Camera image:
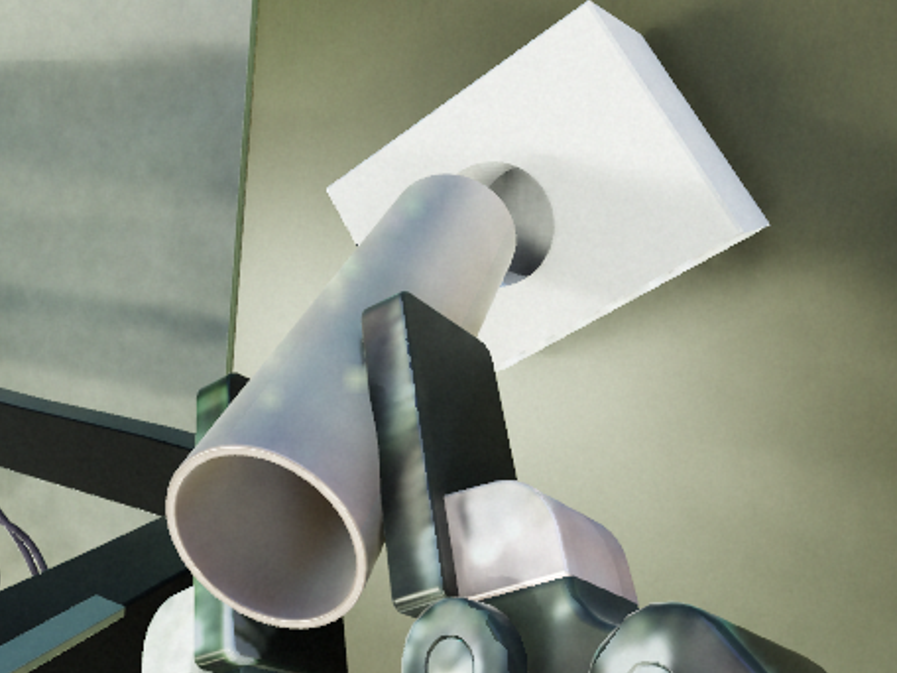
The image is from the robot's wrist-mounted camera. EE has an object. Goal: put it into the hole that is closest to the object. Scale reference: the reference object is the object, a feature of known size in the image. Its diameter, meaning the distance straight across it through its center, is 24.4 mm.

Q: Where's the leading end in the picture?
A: (451, 233)
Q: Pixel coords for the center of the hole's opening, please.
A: (491, 224)
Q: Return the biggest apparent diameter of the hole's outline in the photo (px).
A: 126 px
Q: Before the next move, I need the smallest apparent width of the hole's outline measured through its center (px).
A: 120 px
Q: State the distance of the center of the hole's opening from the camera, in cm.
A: 20.2 cm
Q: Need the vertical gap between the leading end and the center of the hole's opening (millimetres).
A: 18.5 mm
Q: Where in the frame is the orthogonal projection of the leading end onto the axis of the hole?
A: (458, 227)
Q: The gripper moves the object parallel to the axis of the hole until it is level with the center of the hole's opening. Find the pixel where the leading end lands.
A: (485, 230)
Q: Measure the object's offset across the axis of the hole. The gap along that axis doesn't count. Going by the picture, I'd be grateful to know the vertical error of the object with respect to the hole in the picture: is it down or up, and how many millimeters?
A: Down, 1.1 mm
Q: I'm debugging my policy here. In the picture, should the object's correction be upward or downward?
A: Upward
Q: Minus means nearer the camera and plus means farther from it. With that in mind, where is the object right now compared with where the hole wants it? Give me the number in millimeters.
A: +1.5 mm
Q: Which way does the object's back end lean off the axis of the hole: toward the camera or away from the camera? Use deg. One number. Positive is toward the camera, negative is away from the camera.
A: +5
